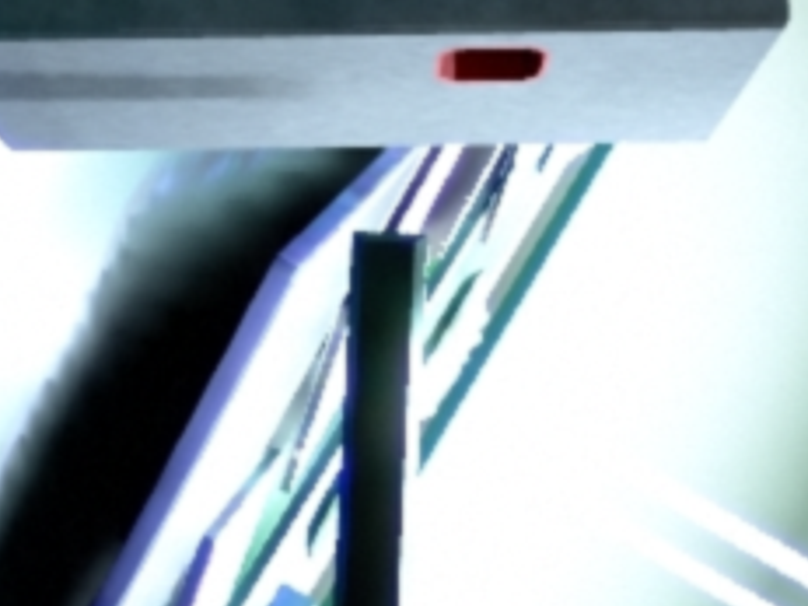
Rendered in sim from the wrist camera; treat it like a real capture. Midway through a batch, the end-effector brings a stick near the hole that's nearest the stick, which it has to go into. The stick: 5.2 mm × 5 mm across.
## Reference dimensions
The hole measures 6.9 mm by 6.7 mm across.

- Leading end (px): (390, 238)
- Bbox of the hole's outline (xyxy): [440, 48, 544, 81]
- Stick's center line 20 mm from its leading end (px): (376, 524)
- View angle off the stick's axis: 77 deg
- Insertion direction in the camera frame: [-0.01, -0.99, 0.14]
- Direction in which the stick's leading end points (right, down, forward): [0.05, -0.99, 0.14]
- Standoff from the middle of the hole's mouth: 11.1 mm
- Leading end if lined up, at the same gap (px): (495, 223)
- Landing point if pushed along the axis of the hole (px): (388, 85)
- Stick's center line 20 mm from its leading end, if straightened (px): (394, 524)
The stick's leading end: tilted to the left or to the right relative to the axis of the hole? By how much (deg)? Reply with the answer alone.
Right, 4 deg
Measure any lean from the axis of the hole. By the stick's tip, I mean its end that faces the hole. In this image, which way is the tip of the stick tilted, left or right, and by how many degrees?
Right, 4 degrees
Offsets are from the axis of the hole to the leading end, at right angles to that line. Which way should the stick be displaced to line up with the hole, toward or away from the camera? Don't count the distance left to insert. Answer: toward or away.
toward
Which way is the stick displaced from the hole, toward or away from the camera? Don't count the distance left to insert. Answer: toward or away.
away
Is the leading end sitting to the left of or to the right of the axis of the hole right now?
Left
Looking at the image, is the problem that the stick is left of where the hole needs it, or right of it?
It's left of it.
